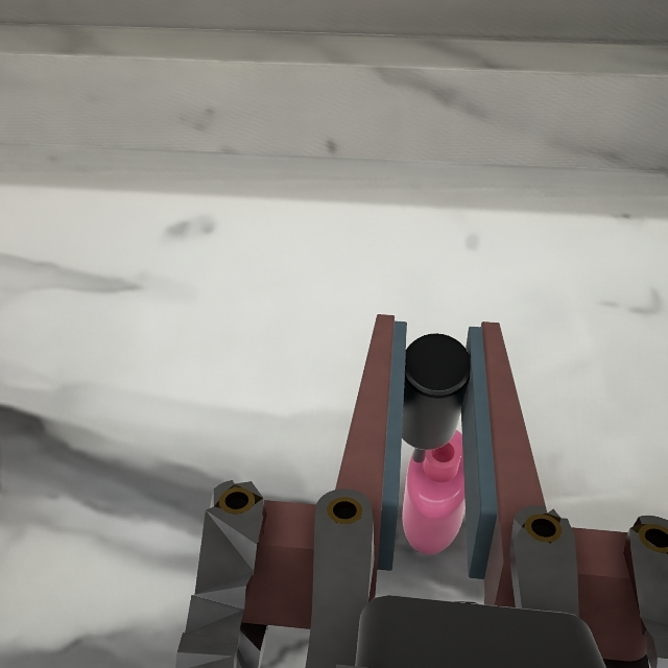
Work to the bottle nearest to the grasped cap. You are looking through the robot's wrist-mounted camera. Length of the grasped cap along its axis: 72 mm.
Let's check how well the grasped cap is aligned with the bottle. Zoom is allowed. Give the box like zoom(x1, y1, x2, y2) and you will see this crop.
zoom(360, 380, 480, 500)
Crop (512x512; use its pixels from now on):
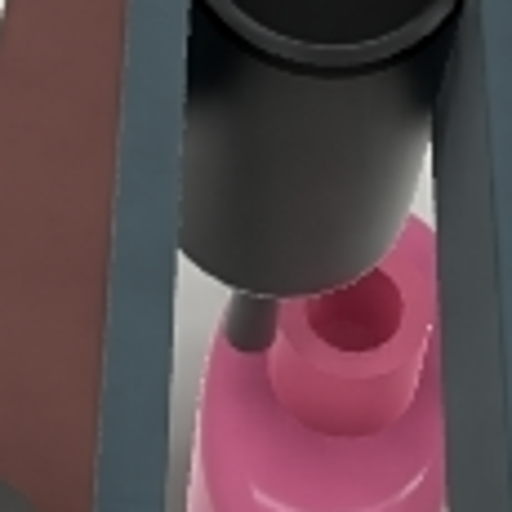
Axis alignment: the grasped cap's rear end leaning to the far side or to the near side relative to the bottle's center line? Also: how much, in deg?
Near side, 7.4 degrees
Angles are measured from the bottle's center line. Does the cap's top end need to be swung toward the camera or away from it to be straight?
The top end needs to be swung away from the camera.
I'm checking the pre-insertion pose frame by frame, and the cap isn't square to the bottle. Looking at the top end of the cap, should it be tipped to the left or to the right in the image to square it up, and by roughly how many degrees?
To the left, about 1.7°
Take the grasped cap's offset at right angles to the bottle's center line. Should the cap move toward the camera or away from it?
away
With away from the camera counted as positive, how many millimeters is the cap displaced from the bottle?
-3.3 mm
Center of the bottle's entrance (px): [353, 306]
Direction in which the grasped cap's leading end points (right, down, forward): [0.04, 0.43, 0.90]
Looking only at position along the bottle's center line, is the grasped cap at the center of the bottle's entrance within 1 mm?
Yes
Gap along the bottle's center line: 1.0 mm
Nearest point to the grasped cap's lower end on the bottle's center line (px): [354, 300]
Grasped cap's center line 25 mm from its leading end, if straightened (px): [267, 168]
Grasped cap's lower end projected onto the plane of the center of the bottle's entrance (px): [249, 332]
